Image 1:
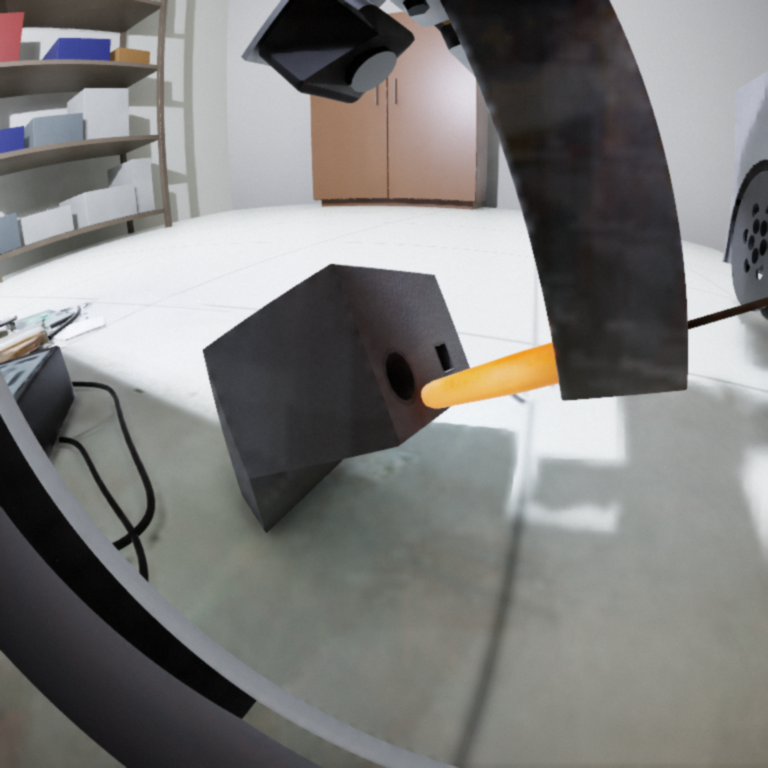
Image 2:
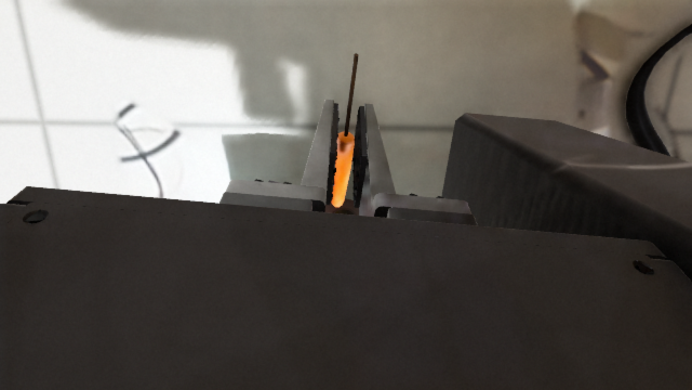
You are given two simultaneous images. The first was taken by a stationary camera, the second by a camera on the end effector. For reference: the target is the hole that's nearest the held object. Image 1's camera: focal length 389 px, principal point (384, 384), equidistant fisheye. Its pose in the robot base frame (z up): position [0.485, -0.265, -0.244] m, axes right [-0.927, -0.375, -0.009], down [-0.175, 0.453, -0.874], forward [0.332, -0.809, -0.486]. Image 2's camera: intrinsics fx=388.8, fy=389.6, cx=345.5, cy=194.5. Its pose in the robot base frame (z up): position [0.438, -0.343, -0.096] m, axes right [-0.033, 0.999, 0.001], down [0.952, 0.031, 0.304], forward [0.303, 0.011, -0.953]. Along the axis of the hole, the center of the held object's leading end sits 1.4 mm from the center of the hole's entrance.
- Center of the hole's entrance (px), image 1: (400, 376)
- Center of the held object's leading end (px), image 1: (426, 396)
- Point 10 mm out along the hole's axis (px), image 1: (437, 363)
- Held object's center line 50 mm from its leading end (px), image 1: (629, 341)
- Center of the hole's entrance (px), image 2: (343, 218)
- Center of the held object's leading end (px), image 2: (337, 203)
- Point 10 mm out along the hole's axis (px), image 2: (344, 205)
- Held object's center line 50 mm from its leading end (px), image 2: (346, 128)
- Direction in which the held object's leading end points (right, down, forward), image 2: [-0.10, 0.68, 0.72]
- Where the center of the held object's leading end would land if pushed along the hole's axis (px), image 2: (337, 205)
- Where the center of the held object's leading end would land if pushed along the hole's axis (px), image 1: (421, 398)
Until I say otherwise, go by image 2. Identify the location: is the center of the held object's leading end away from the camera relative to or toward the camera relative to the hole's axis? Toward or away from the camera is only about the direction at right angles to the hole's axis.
Away
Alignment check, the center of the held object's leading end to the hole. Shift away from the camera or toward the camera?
Toward
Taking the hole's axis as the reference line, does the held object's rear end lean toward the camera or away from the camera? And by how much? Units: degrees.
Away, 0.8°
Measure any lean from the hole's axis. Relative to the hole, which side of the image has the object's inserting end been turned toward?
Left
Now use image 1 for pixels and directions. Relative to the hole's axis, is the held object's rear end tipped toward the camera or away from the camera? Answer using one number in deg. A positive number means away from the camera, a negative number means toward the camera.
-3.7
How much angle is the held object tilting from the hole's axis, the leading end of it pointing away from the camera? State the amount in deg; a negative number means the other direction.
3.7
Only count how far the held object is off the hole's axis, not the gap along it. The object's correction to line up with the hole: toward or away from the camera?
Toward
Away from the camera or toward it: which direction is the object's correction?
Toward the camera.
